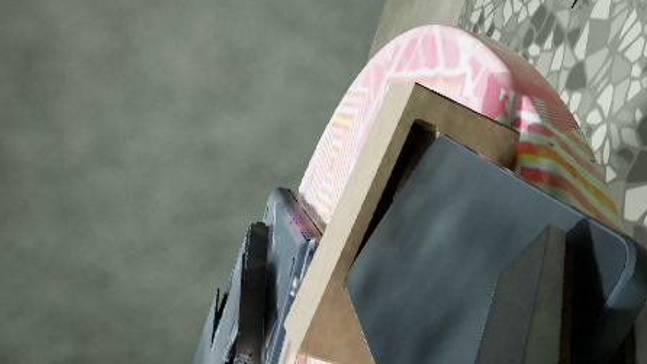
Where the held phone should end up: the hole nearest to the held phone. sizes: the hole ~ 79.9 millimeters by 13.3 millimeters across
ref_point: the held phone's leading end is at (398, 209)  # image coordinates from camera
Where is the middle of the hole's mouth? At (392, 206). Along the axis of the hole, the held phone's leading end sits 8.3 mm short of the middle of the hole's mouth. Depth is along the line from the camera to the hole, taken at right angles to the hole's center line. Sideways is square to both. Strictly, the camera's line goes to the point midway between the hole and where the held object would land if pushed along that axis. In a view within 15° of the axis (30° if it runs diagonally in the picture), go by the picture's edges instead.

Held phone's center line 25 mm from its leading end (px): (411, 225)
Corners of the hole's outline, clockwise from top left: (415, 116), (441, 128), (368, 298), (340, 289)
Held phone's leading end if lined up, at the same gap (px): (398, 209)
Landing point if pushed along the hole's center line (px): (392, 206)
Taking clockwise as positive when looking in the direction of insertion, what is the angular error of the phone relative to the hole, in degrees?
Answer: 8°
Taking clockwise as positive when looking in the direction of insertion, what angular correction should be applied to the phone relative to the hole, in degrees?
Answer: -8°
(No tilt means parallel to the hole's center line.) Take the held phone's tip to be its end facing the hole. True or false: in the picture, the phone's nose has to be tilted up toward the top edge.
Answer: False
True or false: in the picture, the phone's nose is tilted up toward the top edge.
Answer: True
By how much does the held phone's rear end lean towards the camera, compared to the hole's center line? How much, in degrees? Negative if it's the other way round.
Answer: 1
